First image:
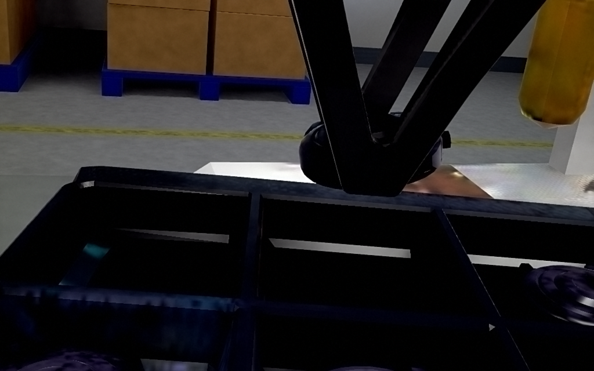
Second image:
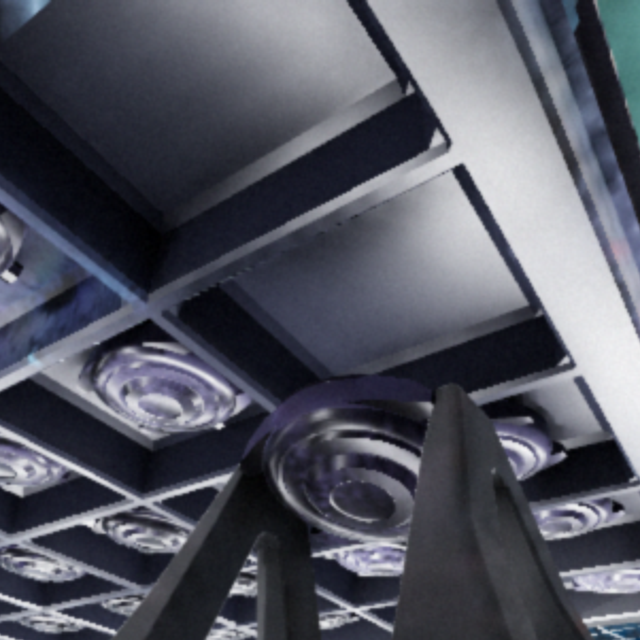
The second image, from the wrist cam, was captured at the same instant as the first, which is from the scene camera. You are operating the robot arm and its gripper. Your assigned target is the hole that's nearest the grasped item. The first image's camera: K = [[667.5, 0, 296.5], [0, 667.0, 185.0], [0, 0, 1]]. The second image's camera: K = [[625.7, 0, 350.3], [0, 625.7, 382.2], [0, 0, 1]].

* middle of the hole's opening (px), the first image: (358, 246)
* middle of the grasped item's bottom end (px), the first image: (371, 164)
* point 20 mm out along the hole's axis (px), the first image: (367, 184)
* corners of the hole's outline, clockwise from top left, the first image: (261, 193), (433, 208), (489, 317), (253, 299)
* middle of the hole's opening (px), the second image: (375, 341)
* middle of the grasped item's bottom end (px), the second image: (372, 447)
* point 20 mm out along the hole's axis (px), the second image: (373, 419)
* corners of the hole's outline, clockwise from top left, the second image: (159, 313), (462, 164), (576, 367), (324, 444)
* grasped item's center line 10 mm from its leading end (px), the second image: (364, 489)
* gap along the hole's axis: 26 mm
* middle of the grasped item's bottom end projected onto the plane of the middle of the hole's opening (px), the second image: (374, 342)
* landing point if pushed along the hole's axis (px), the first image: (358, 246)

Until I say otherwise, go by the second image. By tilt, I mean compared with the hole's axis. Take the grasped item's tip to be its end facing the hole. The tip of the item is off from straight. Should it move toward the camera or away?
toward

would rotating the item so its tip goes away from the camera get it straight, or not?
no

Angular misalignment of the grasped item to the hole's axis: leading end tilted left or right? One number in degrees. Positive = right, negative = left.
7

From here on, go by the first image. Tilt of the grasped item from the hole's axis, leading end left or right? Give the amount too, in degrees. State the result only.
right, 12 degrees

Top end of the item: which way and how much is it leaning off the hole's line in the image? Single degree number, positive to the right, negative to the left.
-12°
